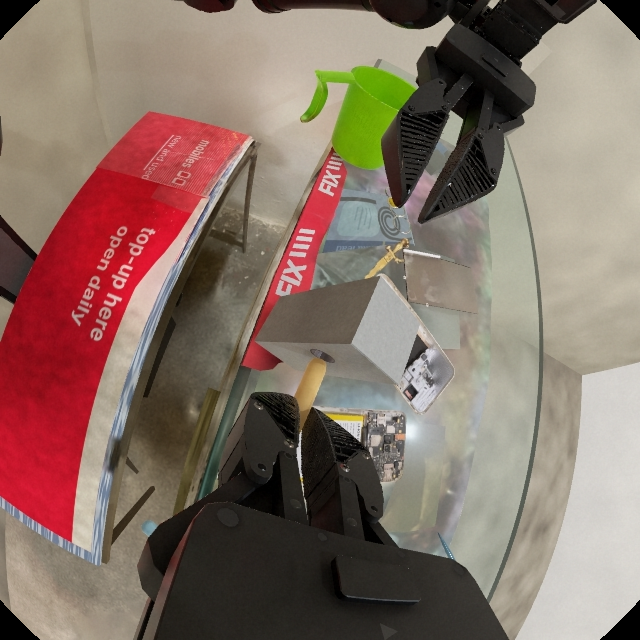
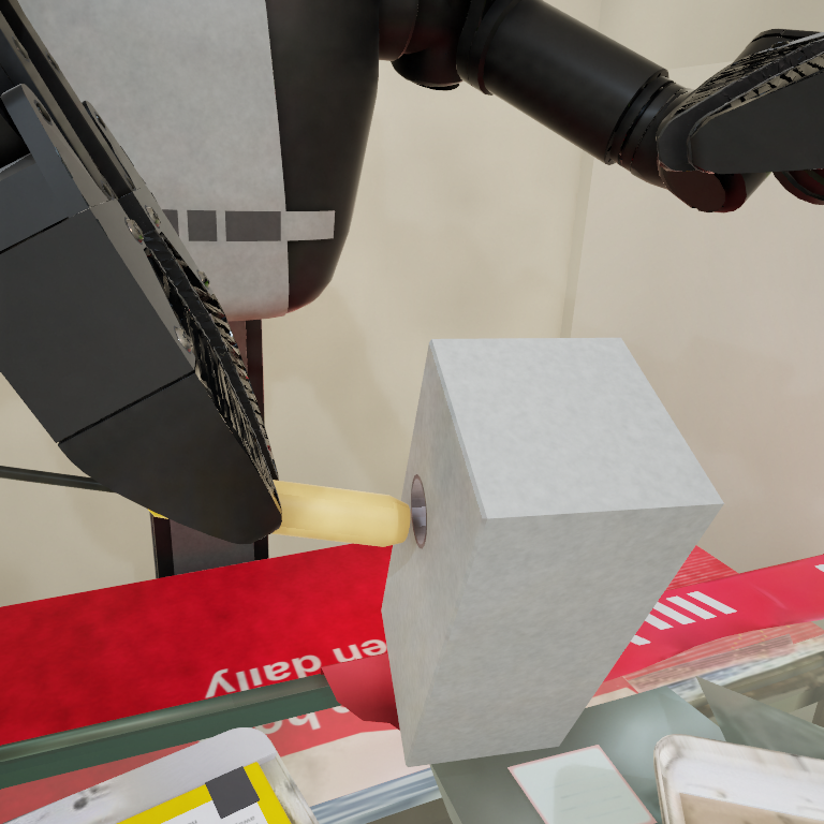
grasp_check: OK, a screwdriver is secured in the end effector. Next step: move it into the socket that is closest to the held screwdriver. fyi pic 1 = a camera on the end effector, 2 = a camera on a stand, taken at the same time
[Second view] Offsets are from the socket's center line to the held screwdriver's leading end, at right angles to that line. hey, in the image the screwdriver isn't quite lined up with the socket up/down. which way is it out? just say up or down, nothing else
down
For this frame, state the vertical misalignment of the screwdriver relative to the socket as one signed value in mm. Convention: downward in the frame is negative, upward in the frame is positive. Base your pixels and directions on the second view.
-3 mm
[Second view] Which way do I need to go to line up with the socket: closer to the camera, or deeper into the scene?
Closer to the camera.
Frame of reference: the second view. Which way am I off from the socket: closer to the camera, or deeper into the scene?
Deeper into the scene.
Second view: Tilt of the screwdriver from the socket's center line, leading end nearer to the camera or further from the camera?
Further
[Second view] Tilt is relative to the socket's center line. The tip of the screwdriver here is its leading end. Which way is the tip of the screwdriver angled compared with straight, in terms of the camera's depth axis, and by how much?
Away from the camera, 7°
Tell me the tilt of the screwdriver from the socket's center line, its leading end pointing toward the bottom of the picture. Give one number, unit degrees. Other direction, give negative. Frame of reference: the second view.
10
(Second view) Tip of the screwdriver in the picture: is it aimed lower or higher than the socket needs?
lower
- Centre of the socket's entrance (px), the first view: (322, 356)
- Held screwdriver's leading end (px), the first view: (319, 361)
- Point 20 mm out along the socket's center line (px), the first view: (309, 381)
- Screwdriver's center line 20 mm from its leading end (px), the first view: (309, 386)
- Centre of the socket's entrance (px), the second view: (418, 511)
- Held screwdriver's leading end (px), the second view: (404, 523)
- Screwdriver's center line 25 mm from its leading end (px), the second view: (308, 511)
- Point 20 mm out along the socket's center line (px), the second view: (340, 516)
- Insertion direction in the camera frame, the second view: [0.98, -0.03, 0.21]
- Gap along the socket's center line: 4 mm
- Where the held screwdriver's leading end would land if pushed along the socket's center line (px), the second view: (418, 522)
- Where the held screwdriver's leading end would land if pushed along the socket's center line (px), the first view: (321, 357)
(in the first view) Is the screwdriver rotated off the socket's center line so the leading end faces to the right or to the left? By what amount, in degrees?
Left, 3°
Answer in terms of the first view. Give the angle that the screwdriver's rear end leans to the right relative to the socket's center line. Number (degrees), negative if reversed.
3
